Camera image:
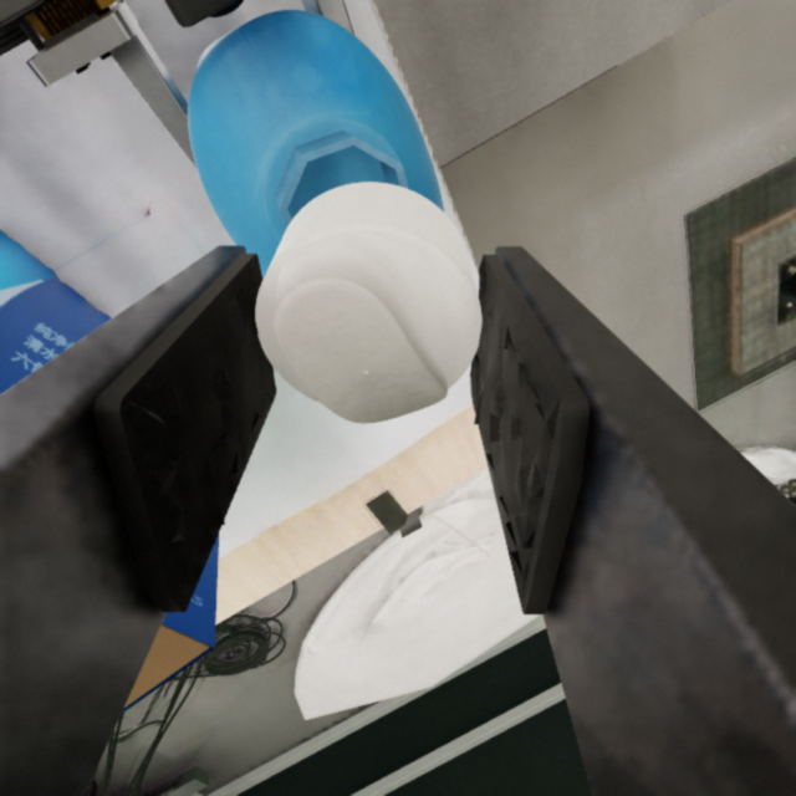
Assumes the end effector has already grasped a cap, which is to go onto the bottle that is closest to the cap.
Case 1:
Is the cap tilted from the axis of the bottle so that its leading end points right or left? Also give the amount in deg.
15.8° right
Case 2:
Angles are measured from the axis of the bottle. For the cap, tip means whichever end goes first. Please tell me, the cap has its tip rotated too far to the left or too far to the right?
Too far to the right.
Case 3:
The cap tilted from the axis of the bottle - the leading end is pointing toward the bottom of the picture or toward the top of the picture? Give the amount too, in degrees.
9.9° up
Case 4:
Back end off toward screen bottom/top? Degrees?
Toward screen bottom, 9.9°
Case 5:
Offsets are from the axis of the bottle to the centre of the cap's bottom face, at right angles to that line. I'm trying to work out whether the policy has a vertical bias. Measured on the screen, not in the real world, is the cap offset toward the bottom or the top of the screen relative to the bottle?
Bottom
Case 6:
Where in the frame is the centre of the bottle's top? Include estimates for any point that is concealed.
[349, 212]
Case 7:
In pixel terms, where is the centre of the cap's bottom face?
[373, 278]
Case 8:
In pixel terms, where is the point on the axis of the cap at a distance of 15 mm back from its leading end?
[369, 330]
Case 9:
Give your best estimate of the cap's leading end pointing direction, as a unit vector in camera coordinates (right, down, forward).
[0.01, -0.67, 0.74]
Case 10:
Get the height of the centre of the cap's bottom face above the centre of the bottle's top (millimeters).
22.3
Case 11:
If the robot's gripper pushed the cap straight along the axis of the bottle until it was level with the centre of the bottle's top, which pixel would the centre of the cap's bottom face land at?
[347, 242]
